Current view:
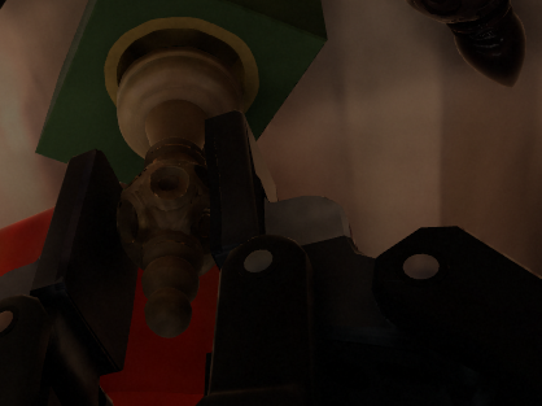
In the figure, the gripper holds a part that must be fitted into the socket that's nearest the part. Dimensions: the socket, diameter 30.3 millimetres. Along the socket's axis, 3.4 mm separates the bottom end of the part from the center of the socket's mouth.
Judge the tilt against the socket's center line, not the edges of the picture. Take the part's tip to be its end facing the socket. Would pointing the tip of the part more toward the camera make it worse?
No
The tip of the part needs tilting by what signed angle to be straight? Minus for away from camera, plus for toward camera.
+10°
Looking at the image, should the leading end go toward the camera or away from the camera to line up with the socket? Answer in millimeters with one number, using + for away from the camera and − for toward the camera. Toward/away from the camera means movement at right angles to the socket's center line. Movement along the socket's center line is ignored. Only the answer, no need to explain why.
-2.9
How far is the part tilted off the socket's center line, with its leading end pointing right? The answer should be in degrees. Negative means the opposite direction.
-1
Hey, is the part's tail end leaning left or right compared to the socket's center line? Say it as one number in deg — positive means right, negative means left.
1
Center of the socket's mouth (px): [180, 80]
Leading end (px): [179, 99]
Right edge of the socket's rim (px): [245, 86]
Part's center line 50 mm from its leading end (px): [169, 244]
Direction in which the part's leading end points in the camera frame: [0.10, -0.49, 0.86]
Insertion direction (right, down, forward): [0.12, -0.64, 0.76]
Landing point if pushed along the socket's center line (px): [180, 90]
